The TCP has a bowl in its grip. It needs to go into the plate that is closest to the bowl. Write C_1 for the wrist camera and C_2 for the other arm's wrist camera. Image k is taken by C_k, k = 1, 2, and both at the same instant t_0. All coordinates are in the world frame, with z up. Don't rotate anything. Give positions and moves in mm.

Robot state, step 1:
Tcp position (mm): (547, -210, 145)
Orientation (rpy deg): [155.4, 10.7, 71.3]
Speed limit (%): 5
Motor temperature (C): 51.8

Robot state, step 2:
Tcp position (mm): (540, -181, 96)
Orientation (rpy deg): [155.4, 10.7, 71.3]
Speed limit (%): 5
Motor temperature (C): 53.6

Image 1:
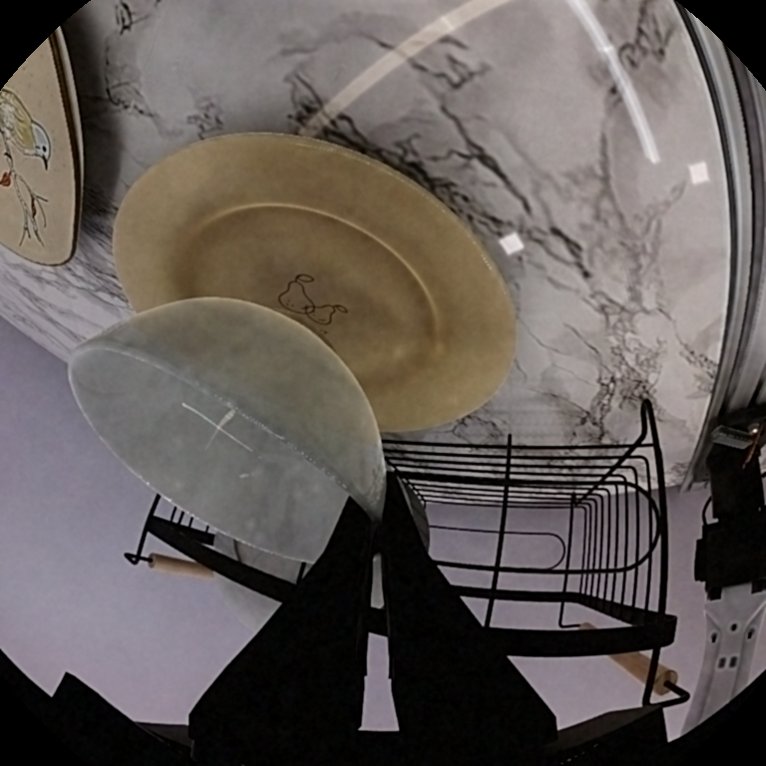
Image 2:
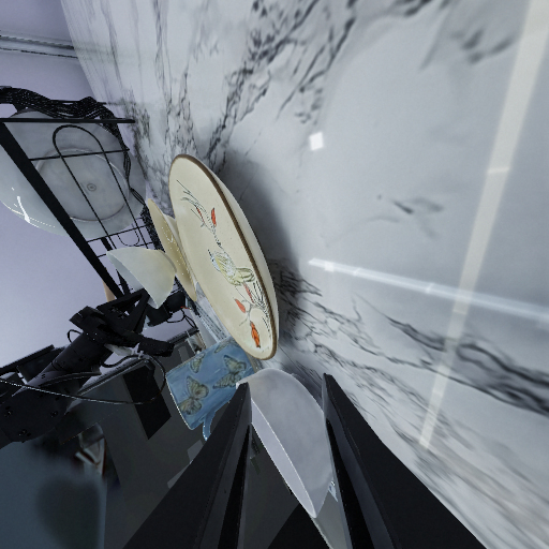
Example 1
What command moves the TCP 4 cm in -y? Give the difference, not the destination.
(0, -40, 0)
